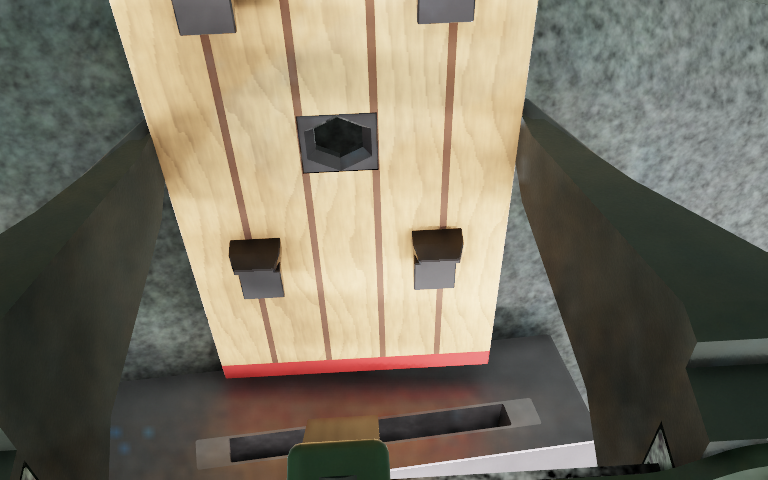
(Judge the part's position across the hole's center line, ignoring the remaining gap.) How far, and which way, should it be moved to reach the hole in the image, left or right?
5.9 mm right
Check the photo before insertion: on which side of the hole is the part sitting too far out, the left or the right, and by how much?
The left, 5.9 mm
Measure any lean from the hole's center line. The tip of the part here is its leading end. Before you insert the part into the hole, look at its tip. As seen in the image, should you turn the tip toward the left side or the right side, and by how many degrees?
The left side, 4.2 degrees
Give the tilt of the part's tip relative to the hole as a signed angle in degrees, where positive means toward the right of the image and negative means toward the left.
+4.2°
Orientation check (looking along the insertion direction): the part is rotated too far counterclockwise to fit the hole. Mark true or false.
False
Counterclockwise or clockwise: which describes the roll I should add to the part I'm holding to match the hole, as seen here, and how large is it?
Counterclockwise, 8.8°.
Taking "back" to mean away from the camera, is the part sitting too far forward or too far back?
too far back
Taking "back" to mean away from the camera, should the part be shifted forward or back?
forward
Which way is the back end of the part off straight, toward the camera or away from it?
Toward the camera, by 11.8°.
